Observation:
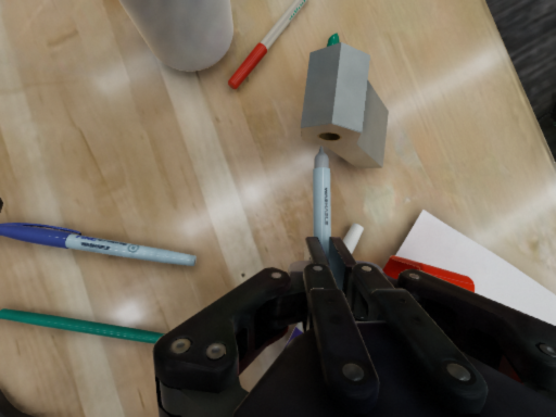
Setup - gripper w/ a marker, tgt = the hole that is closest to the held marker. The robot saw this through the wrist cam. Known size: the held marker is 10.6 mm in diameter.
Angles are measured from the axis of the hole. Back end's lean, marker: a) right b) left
a

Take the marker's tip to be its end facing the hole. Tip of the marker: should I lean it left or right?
Right.

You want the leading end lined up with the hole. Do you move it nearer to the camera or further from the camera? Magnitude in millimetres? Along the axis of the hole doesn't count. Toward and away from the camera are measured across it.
Nearer, 6 mm

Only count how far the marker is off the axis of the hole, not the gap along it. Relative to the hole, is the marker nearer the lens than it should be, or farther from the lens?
Farther

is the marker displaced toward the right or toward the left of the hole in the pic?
toward the left

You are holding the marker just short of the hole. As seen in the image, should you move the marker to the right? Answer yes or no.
Yes

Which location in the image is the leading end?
(321, 146)

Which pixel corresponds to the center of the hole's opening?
(329, 136)

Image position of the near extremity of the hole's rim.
(330, 132)

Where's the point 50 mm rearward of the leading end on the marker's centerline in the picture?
(321, 227)

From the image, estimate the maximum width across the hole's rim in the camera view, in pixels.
21 px

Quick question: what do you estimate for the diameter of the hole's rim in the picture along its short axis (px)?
7 px

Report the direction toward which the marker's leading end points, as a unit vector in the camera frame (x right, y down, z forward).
[0.01, -0.99, 0.12]

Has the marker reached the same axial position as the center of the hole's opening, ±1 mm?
No

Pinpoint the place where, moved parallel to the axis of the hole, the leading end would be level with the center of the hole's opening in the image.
(321, 139)

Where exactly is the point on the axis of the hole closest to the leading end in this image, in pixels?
(328, 143)
